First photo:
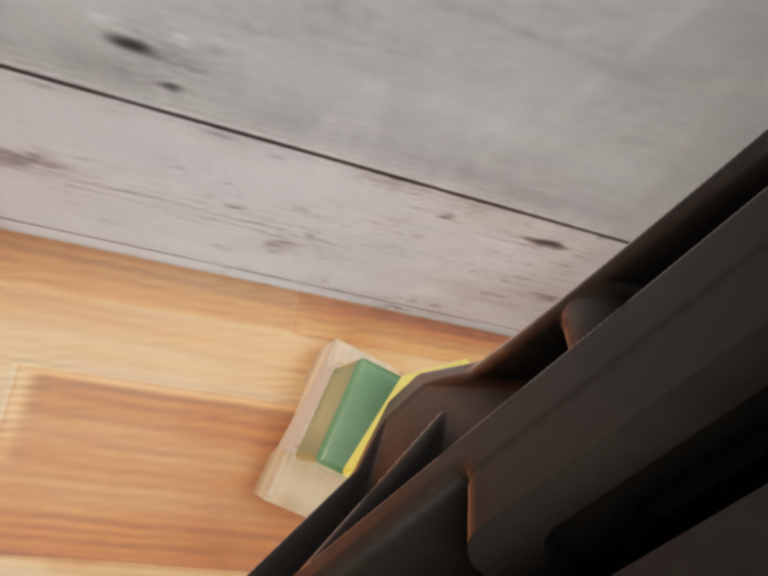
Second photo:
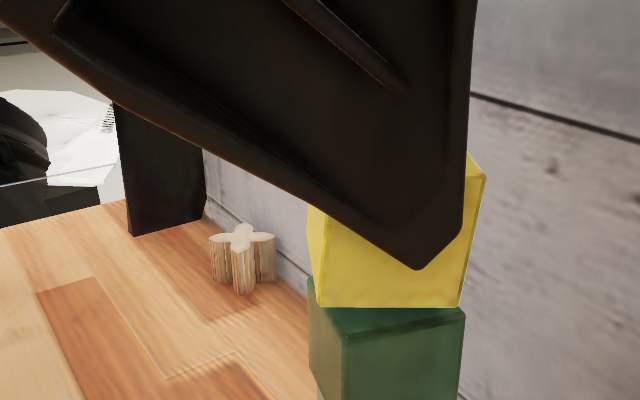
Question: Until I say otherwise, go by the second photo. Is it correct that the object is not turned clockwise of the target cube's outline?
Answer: No
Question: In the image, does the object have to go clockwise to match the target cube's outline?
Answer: No.
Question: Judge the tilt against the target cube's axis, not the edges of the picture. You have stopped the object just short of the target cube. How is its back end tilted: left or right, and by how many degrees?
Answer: Right, 6°
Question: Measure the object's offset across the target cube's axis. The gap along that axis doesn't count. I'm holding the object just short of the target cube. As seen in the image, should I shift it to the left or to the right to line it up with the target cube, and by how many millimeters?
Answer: To the right, 1.4 mm
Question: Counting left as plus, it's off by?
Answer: 1.4 mm
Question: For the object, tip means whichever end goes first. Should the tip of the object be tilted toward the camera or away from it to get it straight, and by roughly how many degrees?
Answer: Toward the camera, 2°
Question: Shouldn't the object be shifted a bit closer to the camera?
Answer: No
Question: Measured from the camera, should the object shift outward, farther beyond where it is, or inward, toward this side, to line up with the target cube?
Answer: Outward
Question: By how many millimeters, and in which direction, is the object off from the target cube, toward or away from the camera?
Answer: 7.1 mm toward the camera
